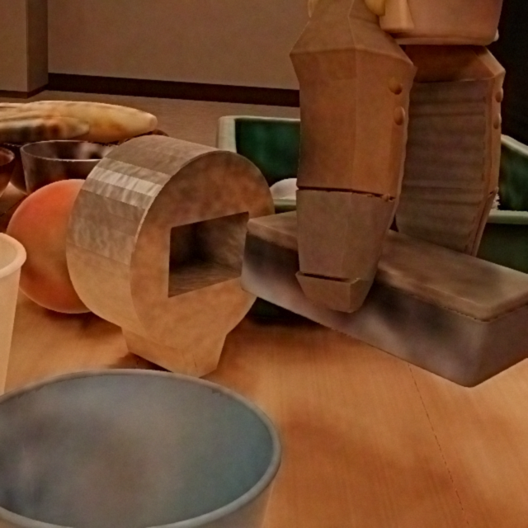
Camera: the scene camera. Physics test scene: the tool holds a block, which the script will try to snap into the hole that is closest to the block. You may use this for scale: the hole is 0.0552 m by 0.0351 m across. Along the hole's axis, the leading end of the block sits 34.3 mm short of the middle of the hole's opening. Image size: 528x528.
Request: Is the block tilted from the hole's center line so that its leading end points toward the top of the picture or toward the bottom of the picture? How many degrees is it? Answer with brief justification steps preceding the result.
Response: Leading end at [278, 245]
50 mm back along its center line: [362, 277]
If it were straight, that would be at [364, 271]
The difference has a component of 5.5 px toward the bottom of the picture
At about 2.26 px/mm, that's 5.5 / 2.26 = 2.4 mm
Its back end leans asin(2.4 / 50) = 3° that way, so its leading end points toward the top of the picture
Answer: Up, 3°

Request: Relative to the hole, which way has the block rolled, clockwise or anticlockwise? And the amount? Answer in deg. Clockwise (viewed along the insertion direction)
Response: Clockwise, 1°

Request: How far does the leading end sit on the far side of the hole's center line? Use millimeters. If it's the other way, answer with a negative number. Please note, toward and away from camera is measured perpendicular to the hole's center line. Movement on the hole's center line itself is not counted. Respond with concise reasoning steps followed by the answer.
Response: Leading end at [278, 245], hole at [209, 253]
Gap along the axis ≈ 34.3 mm
Pushed straight in, it lands at [226, 228]
Its miss has a component of 8.1 px further from the camera
Scale that way ≈ 1.31 px/mm
Offset = 8.1 / 1.31 = 6.2 mm
Answer: 6.2

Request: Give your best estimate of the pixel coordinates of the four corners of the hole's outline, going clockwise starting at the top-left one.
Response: [170, 227], [249, 210], [245, 275], [167, 298]

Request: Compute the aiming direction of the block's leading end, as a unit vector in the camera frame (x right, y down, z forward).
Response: [-0.74, -0.30, 0.61]

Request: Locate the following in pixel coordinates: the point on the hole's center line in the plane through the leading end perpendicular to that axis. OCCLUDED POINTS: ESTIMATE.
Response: [261, 270]
